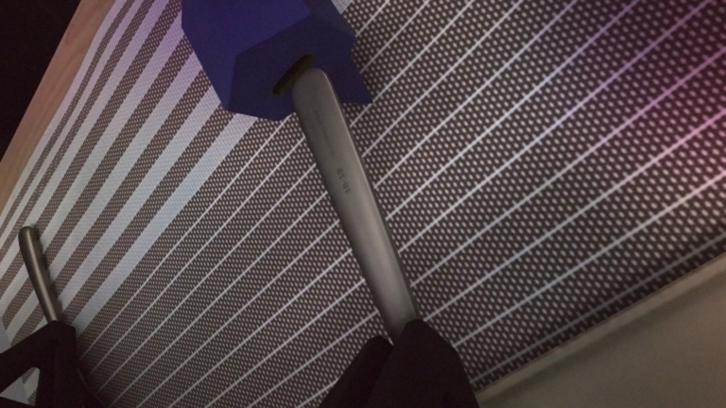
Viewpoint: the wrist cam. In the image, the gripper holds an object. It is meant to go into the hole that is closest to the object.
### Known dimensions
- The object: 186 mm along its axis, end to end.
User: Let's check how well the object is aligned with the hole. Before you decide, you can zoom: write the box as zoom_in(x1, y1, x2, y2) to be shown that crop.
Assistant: zoom_in(160, 0, 510, 350)
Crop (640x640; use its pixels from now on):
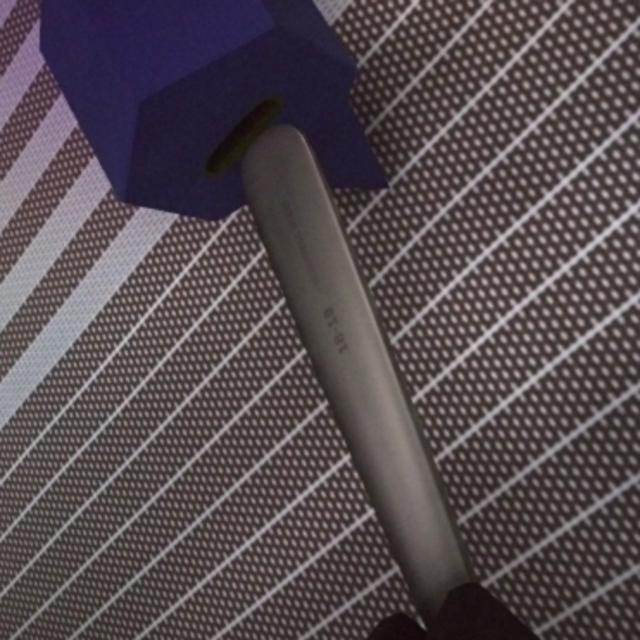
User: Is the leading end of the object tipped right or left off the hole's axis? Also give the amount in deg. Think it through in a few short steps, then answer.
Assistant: Leading end at (262, 135)
50 mm back along its center line: (387, 441)
If it were straight, that would be at (436, 418)
The difference has a component of 53.5 px left
At about 7.66 px/mm, that's 53.5 / 7.66 = 7.0 mm
Its rear end leans asin(7.0 / 50) = 8° that way, so its leading end points right
Answer: right, 8 degrees
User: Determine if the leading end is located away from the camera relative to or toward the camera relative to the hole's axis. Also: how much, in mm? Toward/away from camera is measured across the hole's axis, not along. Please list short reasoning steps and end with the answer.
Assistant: Leading end at (262, 135), hole at (241, 137)
Gap along the axis ≈ 7.2 mm
Pushed straight in, it lands at (240, 99)
Its miss has a component of 32.6 px toward the camera
Scale that way ≈ 3.96 px/mm
Offset = 32.6 / 3.96 = 8.2 mm
Answer: toward, 8.2 mm
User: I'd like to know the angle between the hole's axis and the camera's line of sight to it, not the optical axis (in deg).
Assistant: 55 degrees
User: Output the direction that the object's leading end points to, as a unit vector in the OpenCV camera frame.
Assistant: [-0.36, -0.88, 0.29]
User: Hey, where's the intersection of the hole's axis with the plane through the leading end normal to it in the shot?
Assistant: (262, 171)
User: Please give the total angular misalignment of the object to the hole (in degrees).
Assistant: 8 degrees
